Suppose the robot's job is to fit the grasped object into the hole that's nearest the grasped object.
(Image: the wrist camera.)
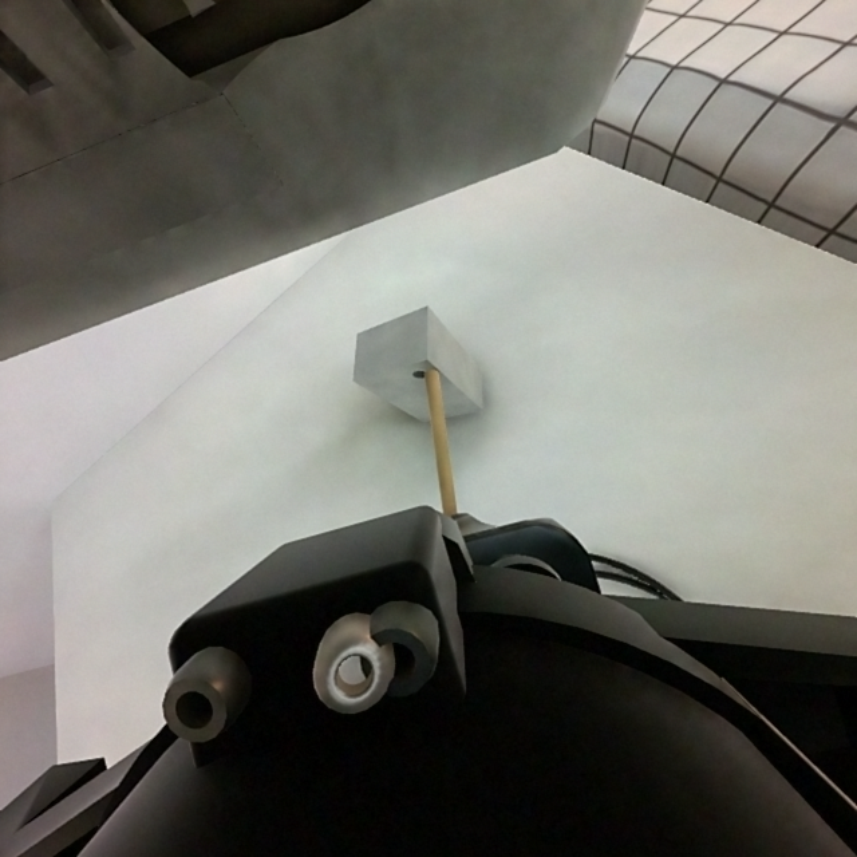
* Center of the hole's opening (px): (420, 374)
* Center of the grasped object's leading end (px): (431, 373)
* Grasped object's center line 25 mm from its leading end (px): (438, 423)
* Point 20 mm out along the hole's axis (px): (419, 412)
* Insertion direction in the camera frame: [0.00, -0.95, 0.32]
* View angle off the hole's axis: 61 deg
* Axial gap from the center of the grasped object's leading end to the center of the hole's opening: 2 mm
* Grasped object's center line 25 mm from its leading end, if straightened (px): (431, 423)
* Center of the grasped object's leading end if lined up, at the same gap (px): (420, 378)

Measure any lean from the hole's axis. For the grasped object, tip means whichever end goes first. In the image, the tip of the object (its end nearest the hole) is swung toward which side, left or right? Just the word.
left

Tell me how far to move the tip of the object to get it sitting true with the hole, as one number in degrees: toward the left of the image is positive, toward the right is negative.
-7°

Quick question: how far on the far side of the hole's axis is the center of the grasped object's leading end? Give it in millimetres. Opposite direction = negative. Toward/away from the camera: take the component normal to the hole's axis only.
-5

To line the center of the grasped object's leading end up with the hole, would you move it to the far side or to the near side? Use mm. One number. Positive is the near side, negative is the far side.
-5
